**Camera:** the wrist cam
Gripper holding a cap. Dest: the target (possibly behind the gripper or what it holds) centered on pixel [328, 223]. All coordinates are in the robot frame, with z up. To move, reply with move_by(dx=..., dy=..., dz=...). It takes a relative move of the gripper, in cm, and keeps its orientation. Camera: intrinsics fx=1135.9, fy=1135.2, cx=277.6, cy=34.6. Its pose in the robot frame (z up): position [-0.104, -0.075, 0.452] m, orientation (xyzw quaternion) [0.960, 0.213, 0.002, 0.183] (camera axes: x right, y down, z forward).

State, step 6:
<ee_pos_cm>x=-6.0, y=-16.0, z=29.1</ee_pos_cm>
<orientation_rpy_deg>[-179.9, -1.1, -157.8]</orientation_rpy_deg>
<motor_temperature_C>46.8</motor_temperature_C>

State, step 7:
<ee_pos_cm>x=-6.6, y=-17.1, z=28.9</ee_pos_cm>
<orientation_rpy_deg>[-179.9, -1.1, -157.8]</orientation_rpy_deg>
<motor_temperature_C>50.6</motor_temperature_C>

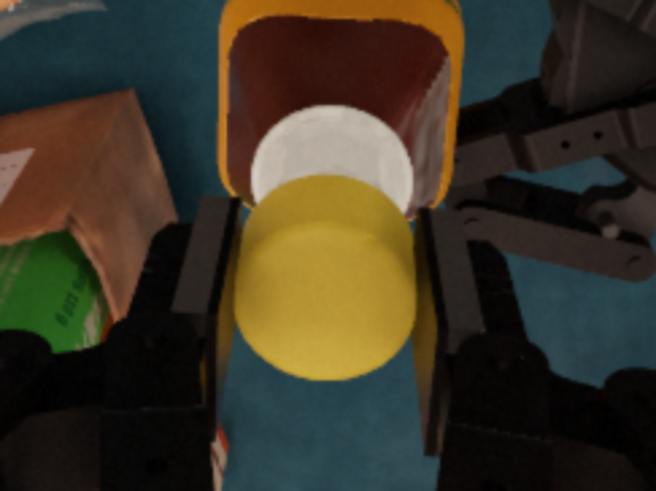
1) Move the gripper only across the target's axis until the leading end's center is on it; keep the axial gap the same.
move_by(dx=0.1, dy=-0.2, dz=0.0)
